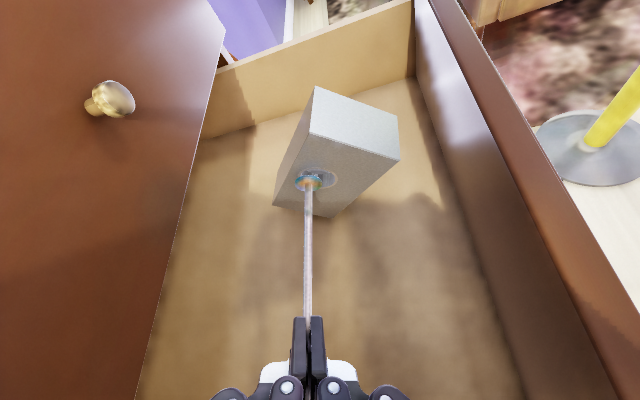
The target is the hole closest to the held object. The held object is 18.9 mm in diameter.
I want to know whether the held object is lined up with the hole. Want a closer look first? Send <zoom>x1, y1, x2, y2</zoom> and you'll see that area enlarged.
<zoom>210, 130, 370, 290</zoom>
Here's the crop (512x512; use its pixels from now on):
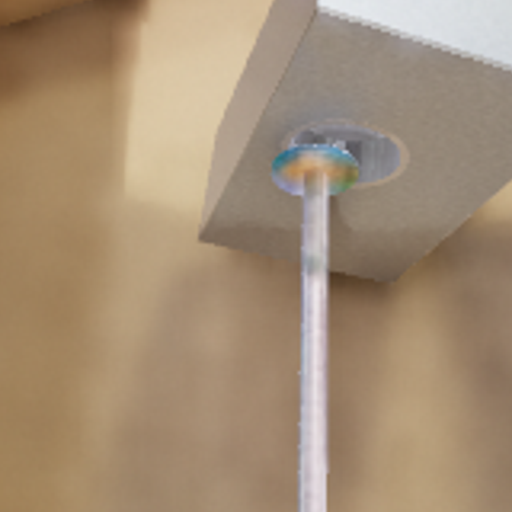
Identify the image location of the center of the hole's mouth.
(344, 155)
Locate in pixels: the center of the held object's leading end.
(315, 167)
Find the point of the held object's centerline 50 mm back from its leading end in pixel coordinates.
(313, 396)
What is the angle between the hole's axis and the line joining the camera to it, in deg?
59 degrees
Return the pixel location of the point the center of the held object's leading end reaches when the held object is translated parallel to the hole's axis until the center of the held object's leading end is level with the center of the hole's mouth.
(316, 154)
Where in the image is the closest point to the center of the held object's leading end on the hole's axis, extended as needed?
(343, 169)
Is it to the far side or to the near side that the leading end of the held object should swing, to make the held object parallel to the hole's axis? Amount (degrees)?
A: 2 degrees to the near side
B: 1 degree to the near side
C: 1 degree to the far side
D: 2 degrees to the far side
A
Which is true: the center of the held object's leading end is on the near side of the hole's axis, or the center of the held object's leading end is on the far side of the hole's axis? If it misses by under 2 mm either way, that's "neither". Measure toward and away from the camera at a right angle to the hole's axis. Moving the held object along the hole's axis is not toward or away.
neither
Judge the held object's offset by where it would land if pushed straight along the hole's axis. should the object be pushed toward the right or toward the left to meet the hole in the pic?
toward the right
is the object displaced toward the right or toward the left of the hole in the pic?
toward the left
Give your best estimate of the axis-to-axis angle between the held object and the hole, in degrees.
5 degrees
